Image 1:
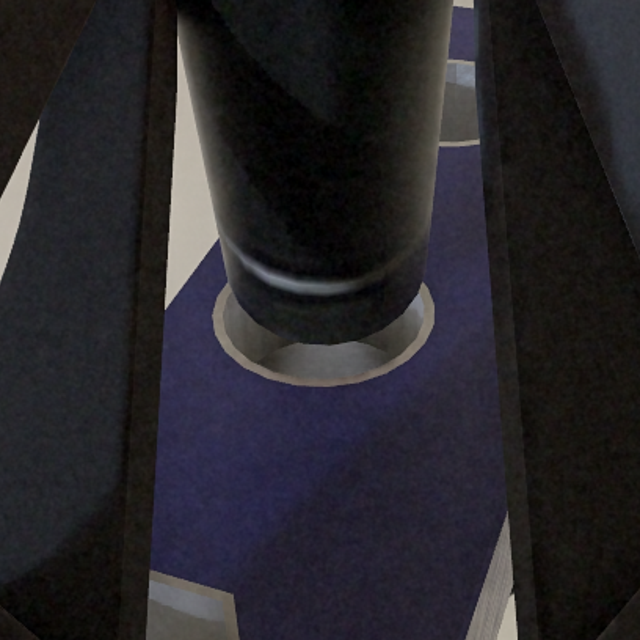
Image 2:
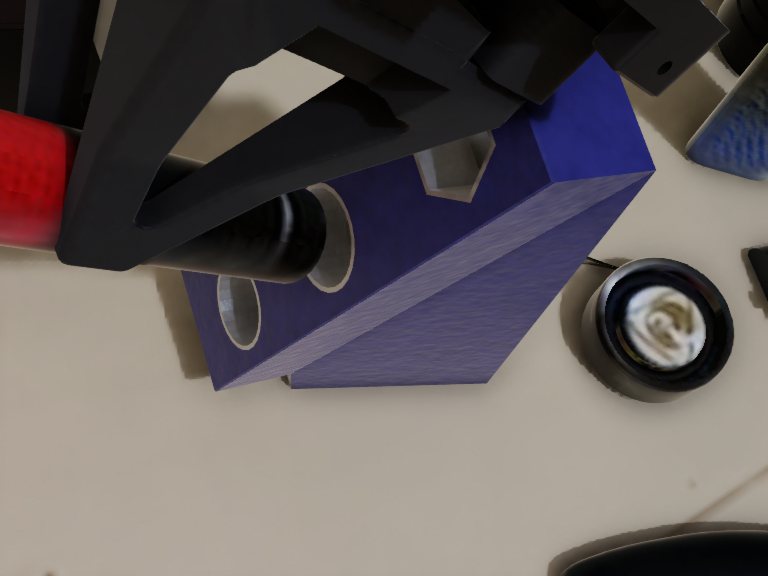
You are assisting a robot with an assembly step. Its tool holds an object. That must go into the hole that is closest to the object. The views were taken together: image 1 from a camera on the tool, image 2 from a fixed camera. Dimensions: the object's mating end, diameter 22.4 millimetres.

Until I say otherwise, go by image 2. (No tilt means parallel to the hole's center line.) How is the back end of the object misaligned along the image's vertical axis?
Tilted up
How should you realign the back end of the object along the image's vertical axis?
Tilt it down
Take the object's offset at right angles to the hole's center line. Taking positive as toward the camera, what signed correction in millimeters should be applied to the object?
-1 mm
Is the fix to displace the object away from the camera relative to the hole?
Yes
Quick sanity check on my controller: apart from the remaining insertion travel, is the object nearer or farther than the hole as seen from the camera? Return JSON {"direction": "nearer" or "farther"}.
{"direction": "nearer"}
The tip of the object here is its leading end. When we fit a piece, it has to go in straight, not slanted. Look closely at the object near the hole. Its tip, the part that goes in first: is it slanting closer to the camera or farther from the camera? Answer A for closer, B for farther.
B
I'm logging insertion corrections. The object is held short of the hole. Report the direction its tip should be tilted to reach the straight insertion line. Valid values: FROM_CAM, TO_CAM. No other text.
TO_CAM
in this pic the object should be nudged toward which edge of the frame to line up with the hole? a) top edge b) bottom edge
b
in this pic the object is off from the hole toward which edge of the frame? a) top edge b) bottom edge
a
